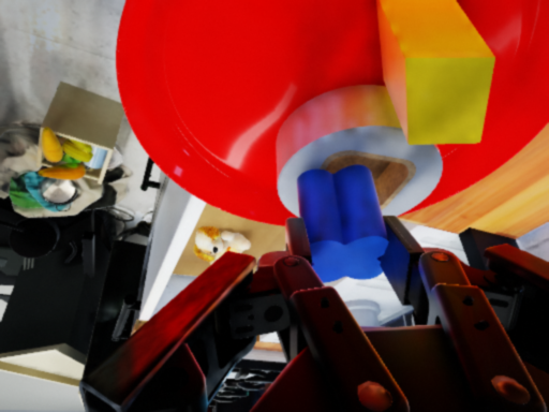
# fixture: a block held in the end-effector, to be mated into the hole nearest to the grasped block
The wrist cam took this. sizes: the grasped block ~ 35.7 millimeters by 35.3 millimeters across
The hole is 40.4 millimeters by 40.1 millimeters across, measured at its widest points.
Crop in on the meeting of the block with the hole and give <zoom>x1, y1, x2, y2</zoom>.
<zoom>230, 120, 450, 340</zoom>
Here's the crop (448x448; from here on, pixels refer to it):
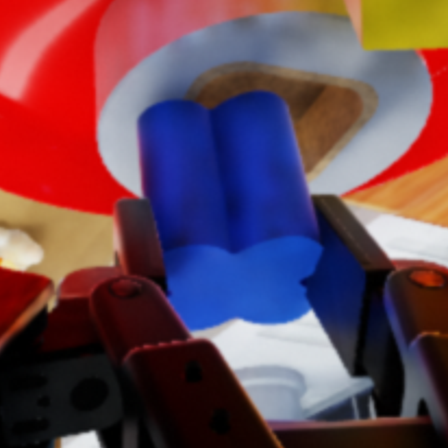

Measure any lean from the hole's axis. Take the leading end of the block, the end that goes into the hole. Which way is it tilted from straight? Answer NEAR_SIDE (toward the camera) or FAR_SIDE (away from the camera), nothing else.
FAR_SIDE

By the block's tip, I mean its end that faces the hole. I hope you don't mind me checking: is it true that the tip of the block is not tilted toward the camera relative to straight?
Yes

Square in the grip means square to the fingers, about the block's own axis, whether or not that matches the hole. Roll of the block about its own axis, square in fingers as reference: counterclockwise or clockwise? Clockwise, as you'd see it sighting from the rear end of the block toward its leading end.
counterclockwise

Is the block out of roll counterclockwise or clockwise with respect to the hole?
counterclockwise

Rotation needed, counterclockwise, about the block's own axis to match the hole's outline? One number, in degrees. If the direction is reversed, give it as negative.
-22

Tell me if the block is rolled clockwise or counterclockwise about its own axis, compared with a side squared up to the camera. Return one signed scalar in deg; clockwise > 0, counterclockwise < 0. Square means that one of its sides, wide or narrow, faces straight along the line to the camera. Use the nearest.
6

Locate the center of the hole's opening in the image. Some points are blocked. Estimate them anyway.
(260, 133)

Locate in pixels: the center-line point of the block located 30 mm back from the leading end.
(228, 250)

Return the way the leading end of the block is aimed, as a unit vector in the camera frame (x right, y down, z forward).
[-0.03, -0.78, 0.63]

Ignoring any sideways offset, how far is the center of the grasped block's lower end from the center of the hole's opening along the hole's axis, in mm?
1.8 mm

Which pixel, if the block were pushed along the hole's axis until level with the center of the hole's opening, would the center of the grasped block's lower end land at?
(210, 140)
